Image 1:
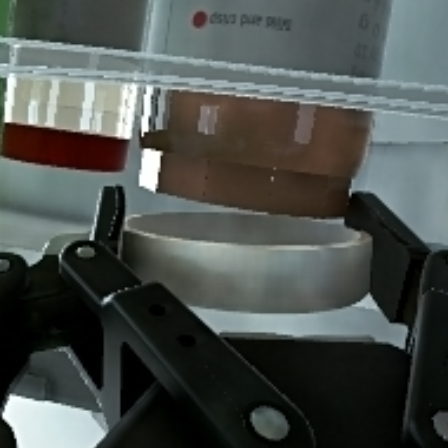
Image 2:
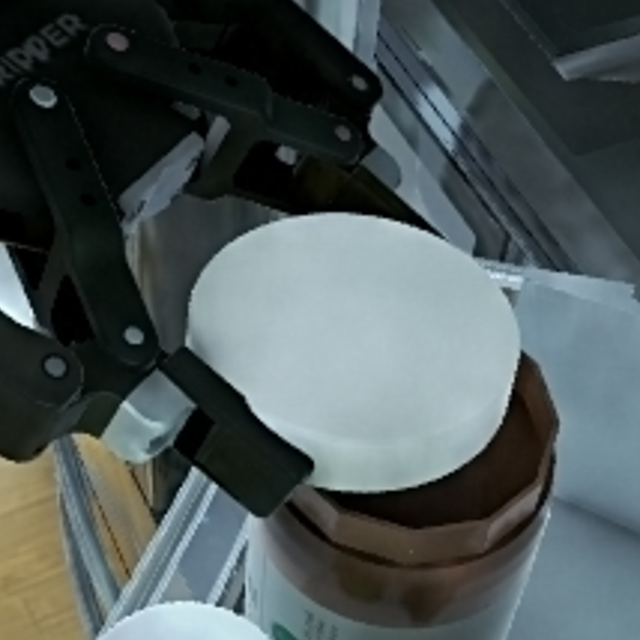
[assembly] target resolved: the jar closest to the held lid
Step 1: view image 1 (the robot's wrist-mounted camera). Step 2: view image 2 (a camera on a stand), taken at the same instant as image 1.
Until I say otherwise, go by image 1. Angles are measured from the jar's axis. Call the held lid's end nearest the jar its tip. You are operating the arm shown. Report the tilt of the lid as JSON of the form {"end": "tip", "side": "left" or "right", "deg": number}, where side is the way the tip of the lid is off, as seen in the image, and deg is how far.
{"end": "tip", "side": "left", "deg": 6.6}

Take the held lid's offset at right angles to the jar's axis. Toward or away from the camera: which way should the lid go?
Away from the camera

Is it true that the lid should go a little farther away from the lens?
Yes
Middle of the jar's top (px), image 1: (238, 198)
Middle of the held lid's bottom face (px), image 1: (237, 225)
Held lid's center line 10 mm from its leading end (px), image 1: (236, 258)
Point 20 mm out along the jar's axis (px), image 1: (229, 256)
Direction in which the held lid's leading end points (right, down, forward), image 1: [0.03, -1.00, -0.02]
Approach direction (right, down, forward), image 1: [0.14, -0.99, -0.05]
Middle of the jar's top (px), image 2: (415, 410)
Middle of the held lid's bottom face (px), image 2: (348, 368)
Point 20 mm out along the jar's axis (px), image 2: (426, 356)
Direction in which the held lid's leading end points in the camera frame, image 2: [-0.13, 0.67, 0.73]
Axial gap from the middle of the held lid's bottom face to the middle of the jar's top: 7 mm
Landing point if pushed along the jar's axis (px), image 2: (346, 385)
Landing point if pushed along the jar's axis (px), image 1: (240, 203)

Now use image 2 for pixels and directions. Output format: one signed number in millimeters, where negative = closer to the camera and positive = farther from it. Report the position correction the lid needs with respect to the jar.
-4

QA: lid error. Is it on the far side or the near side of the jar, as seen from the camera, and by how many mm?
Far side, 4 mm
